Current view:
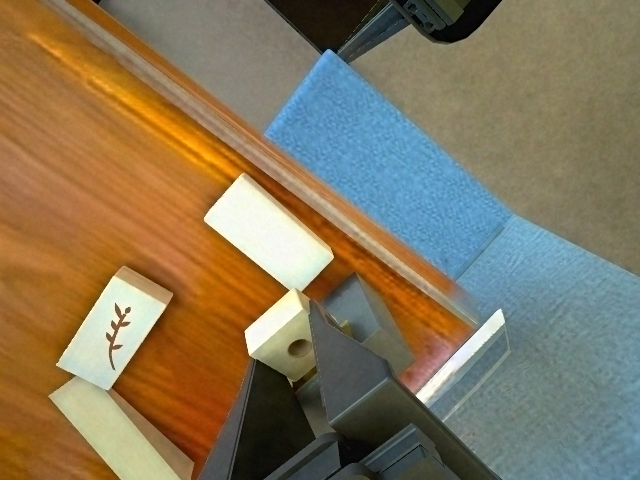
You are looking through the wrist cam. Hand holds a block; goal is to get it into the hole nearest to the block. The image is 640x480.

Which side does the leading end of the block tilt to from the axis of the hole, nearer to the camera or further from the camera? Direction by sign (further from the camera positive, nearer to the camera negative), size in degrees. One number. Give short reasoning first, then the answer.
If it were straight, the block would be seen about 64° from end-on
It's seen about 48° from end-on
Its rear end leans 64 - 48 = 16° nearer to the camera, so its leading end points further from the camera
Answer: 16
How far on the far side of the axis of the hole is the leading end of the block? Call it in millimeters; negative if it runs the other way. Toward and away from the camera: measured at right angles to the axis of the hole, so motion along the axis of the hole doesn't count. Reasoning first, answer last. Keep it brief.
Leading end at (316, 350), hole at (318, 359)
Gap along the axis ≈ 3.5 mm
Pushed straight in, it lands at (321, 354)
Its miss has a component of 0.0 px nearer to the camera
Scale that way ≈ 1.0 px/mm
Offset = 0.0 / 1.0 = 0.0 mm
Answer: 0.0
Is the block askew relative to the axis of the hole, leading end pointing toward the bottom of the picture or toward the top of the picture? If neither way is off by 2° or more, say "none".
up
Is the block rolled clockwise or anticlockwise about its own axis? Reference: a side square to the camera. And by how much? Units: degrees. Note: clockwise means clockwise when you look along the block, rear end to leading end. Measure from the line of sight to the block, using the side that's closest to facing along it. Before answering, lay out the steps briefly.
Across its leading end, its midline runs from (292, 370) to (341, 329)
Square to the camera, that would run from (297, 379) to (334, 321)
So it's rolled about 26° clockwise
Answer: clockwise, 26°
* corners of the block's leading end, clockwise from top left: (288, 358), (336, 318), (346, 340), (295, 383)
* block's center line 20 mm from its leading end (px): (287, 330)
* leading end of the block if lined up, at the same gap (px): (312, 354)
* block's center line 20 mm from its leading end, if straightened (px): (285, 322)
